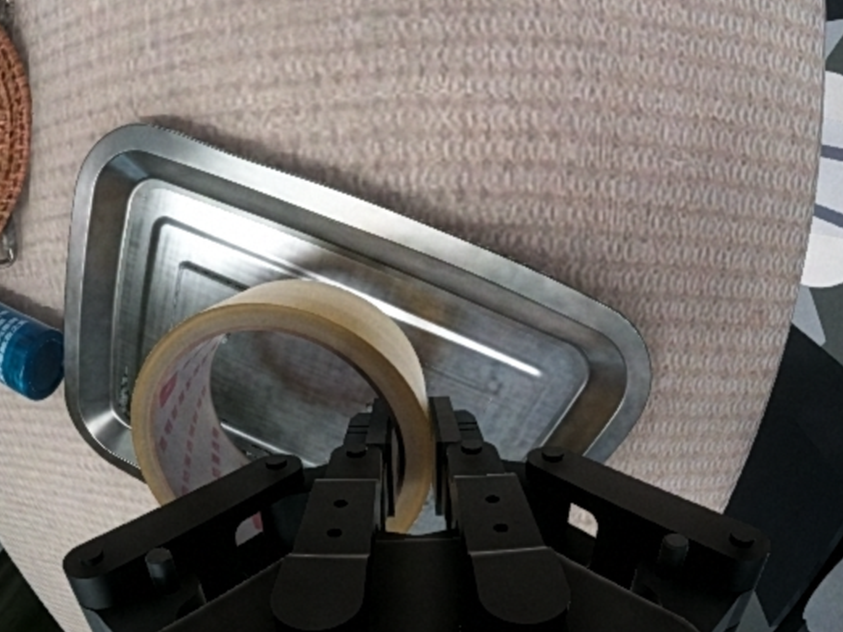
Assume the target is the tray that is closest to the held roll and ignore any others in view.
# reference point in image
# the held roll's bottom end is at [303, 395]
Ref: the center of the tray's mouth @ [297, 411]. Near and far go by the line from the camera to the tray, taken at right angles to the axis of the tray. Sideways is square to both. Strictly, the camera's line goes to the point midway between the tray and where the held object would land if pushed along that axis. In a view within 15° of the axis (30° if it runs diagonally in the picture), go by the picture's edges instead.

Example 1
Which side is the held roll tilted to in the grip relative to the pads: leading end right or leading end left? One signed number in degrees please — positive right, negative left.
-0.2

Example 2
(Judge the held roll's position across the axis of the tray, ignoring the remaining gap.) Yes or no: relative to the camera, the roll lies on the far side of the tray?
No

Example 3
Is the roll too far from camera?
No

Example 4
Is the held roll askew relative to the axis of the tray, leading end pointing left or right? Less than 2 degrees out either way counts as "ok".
ok

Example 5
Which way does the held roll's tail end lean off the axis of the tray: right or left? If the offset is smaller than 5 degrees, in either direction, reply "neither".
neither

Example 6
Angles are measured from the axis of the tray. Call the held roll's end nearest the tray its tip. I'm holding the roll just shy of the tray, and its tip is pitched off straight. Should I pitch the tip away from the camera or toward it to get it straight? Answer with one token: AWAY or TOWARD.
TOWARD

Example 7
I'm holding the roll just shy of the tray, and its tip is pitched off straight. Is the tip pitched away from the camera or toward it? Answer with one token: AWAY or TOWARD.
AWAY
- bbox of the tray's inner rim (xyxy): [81, 137, 645, 597]
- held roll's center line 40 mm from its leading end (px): [279, 440]
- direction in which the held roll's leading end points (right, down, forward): [0.01, -0.24, 0.97]
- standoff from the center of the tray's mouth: 12 mm
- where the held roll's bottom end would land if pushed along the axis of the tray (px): [312, 380]
